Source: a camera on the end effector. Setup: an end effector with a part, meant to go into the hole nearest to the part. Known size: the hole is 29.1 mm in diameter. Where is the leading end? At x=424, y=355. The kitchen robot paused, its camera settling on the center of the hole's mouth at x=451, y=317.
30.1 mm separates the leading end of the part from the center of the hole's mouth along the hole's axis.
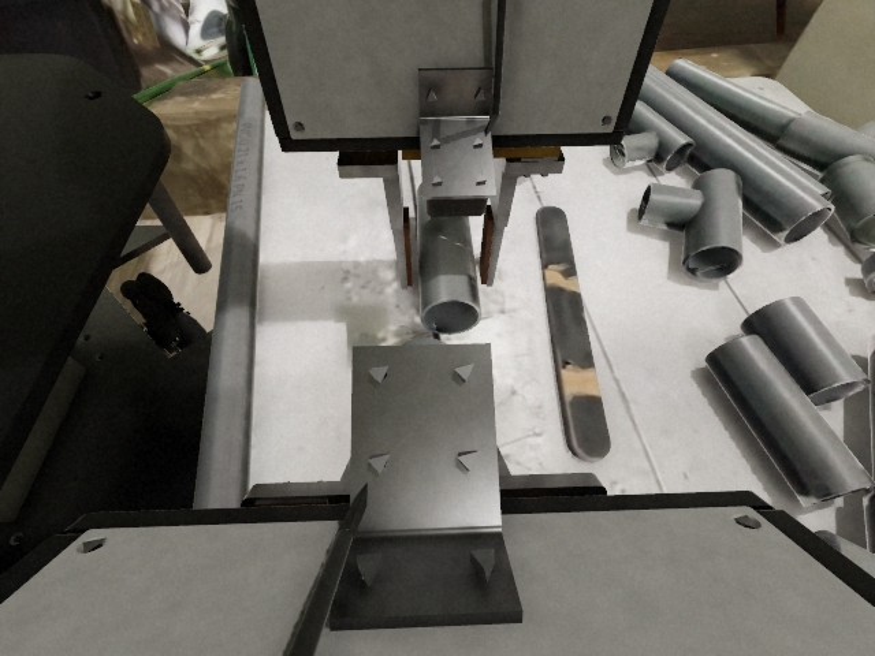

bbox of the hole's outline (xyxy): [424, 300, 478, 331]
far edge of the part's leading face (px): x=426, y=370
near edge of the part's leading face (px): x=423, y=337
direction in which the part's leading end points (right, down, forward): [-0.03, -0.78, 0.63]
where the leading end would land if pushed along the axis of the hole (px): x=423, y=304
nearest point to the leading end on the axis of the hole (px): x=454, y=366

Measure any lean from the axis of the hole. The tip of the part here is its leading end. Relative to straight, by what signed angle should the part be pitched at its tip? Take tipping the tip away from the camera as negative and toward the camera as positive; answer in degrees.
+5°

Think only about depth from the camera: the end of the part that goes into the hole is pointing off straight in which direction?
Away from the camera

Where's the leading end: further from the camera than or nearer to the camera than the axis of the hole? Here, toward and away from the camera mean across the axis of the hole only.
nearer

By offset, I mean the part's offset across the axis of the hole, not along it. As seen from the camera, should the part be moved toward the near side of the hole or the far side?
far

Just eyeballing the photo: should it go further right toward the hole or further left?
It should go further right.

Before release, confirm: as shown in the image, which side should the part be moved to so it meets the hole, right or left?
Right
